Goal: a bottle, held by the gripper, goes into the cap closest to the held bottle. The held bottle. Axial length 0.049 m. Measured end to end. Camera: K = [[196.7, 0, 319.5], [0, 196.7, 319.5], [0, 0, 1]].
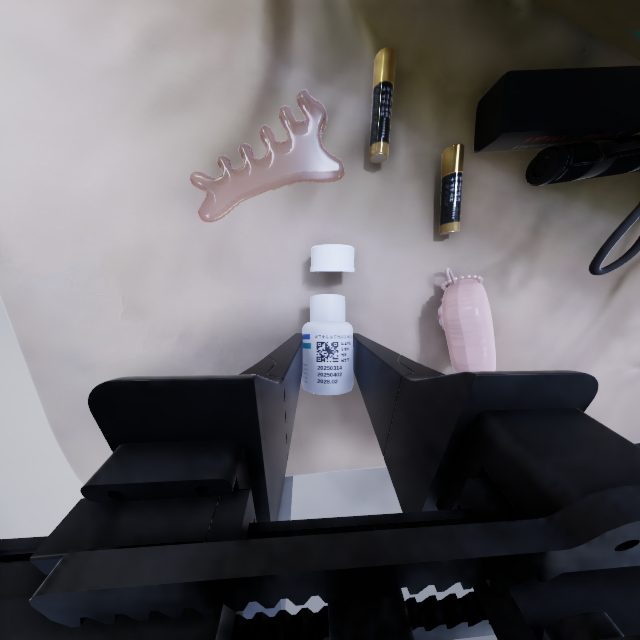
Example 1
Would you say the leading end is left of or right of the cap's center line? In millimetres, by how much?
Left, 2 mm
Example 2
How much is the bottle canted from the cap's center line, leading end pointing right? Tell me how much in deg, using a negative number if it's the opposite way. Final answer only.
-1
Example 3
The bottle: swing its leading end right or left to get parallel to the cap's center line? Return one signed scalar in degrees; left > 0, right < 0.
-1
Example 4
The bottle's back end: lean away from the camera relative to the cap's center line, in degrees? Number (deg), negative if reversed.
-17
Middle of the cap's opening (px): (332,271)
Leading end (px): (327,297)
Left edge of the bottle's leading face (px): (310,297)
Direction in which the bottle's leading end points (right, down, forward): [0.00, -1.00, 0.09]
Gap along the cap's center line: 14 mm
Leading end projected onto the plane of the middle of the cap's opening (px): (328,271)
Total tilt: 17°
